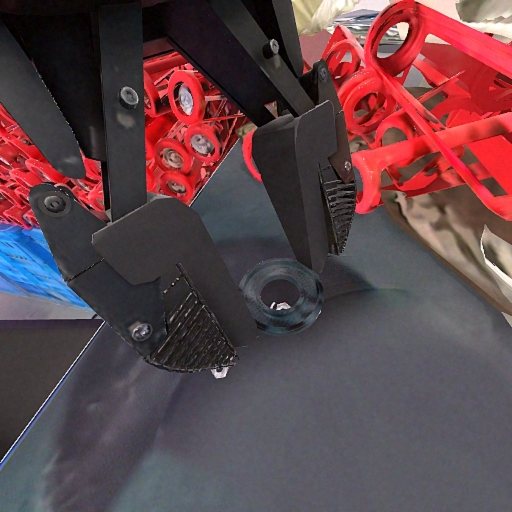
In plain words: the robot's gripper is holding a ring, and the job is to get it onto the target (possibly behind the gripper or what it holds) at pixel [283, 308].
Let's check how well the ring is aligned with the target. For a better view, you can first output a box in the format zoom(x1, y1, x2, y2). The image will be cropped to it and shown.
zoom(220, 240, 350, 370)
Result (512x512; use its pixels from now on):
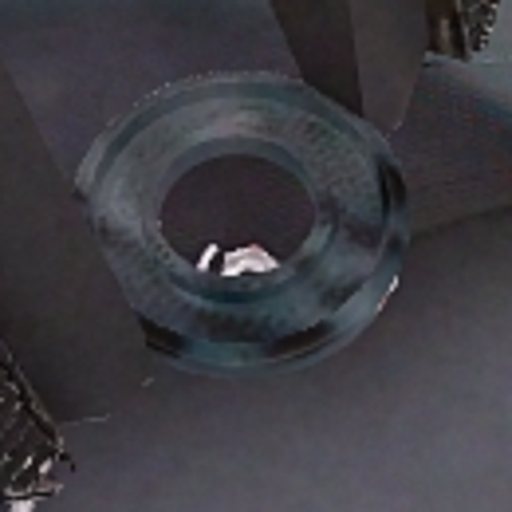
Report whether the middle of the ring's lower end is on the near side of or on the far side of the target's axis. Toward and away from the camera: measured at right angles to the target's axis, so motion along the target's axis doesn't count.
near side
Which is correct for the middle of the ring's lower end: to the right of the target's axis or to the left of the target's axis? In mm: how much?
left, 2.6 mm
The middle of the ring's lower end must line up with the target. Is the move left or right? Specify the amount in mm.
right, 2.6 mm
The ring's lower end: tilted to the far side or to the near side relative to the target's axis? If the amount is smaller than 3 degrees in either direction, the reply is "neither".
neither
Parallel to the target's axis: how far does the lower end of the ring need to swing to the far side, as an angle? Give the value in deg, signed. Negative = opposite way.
1
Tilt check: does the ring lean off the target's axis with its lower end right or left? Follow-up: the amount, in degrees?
right, 4 degrees
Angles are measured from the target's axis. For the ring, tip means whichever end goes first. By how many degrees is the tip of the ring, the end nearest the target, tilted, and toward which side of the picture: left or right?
4° to the right
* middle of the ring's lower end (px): (236, 219)
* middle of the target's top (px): (251, 271)
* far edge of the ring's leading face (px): (243, 92)
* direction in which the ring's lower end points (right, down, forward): [0.14, 0.65, 0.75]
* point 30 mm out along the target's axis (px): (257, 172)
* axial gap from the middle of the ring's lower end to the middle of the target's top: 19.7 mm
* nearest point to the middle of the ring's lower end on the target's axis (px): (254, 210)
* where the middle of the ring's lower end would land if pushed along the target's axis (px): (235, 279)
